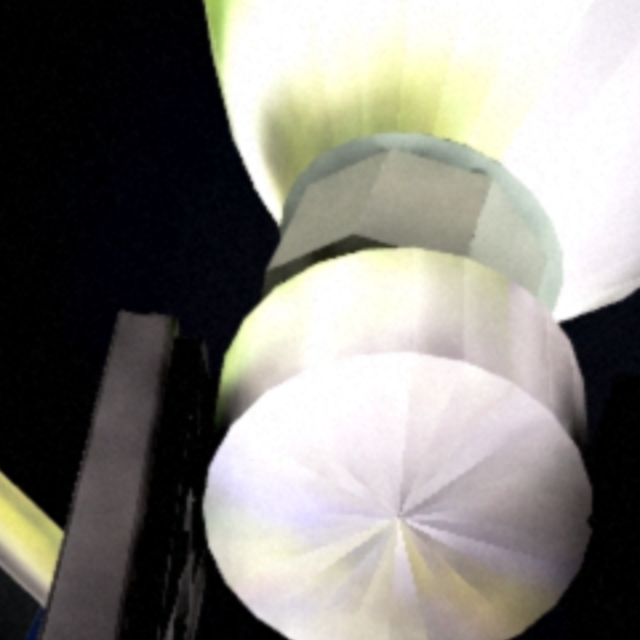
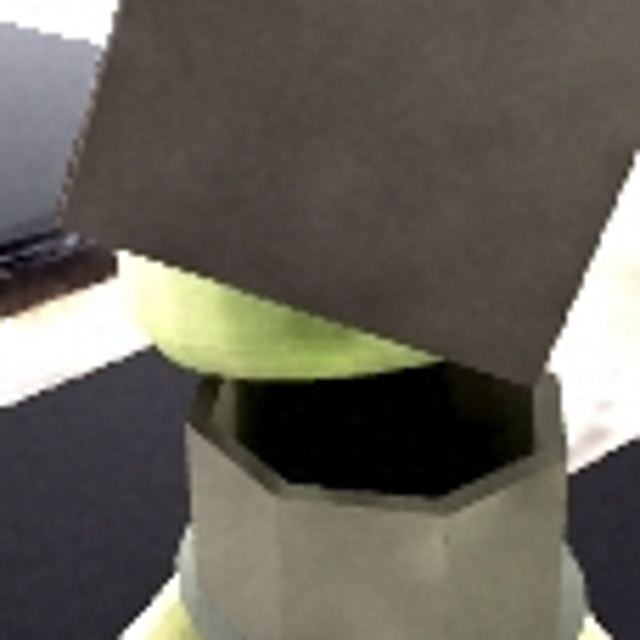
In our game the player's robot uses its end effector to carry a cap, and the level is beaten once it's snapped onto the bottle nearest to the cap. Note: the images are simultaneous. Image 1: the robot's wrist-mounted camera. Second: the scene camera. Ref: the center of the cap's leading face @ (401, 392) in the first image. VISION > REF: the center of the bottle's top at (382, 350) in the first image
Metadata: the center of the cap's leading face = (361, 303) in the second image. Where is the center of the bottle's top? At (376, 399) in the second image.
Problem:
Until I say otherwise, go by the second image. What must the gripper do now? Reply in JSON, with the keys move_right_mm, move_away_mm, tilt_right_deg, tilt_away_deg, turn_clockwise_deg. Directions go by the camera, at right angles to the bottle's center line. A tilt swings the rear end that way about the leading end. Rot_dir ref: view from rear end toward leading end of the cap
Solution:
{"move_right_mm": 0.9, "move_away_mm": -2.8, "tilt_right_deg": 10, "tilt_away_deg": -11, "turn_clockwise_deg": 0}
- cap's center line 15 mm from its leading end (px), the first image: (398, 506)
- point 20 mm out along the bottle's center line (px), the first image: (317, 522)
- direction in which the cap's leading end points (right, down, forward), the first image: [0.00, -0.47, 0.88]
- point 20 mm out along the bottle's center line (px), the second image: (376, 96)
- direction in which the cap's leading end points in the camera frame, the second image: [0.21, 0.97, 0.13]
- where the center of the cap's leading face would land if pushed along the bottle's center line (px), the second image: (362, 375)
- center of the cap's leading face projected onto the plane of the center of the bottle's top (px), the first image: (416, 351)
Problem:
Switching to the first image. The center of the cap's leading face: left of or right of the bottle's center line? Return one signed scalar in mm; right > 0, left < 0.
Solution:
+2.6
